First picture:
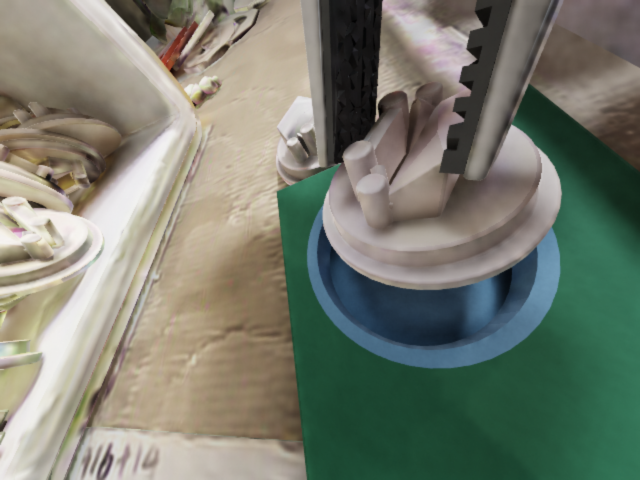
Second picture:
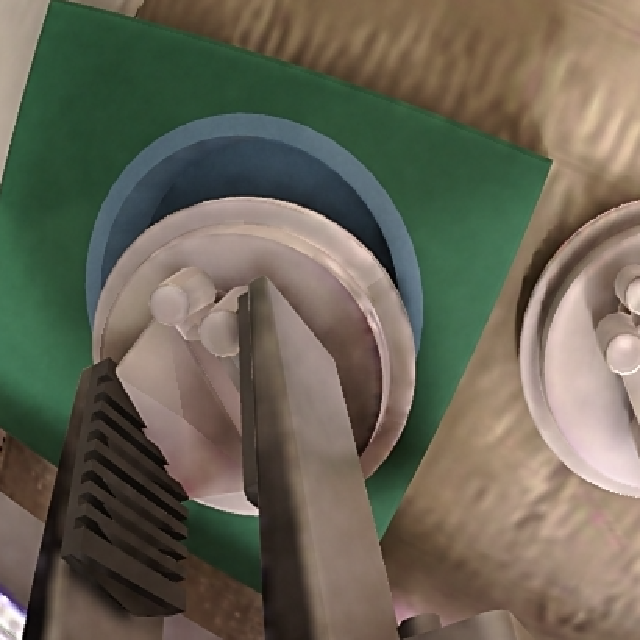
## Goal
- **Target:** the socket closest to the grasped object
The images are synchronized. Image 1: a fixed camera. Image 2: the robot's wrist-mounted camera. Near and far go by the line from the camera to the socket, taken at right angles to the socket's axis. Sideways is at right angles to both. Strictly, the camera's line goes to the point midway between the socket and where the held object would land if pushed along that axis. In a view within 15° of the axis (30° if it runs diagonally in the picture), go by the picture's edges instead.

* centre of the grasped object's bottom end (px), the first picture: [415, 197]
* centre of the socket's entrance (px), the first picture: [406, 240]
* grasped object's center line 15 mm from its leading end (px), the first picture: [412, 163]
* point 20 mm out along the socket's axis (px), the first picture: [406, 215]
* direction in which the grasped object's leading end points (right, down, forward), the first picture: [0.40, 0.52, 0.75]
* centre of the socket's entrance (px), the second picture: [235, 303]
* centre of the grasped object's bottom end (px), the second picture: [249, 361]
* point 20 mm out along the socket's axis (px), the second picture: [191, 320]
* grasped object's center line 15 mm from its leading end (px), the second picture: [229, 386]
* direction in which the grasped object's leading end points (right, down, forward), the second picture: [0.24, -0.20, 0.95]
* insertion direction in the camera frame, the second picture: [0.41, -0.14, 0.90]
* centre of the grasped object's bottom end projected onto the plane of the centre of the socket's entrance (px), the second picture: [267, 351]
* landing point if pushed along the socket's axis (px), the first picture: [414, 211]

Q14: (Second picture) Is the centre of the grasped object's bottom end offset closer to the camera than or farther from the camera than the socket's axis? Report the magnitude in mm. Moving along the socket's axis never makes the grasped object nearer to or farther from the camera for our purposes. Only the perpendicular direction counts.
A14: 2.0 mm closer

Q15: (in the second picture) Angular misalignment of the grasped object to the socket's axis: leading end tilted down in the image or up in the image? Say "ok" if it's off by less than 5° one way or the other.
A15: up

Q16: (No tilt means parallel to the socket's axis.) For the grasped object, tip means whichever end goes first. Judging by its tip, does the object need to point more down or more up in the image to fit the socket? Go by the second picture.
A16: down

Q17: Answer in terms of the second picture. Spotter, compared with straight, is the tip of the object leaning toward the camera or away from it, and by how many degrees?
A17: Away from the camera, 8°

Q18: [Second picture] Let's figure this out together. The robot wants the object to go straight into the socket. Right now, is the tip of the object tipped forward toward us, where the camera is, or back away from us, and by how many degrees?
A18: Back away from us, 8 degrees.

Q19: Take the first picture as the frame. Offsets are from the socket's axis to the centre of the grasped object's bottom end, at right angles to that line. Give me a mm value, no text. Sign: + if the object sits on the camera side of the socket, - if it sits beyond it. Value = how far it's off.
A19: -12.5
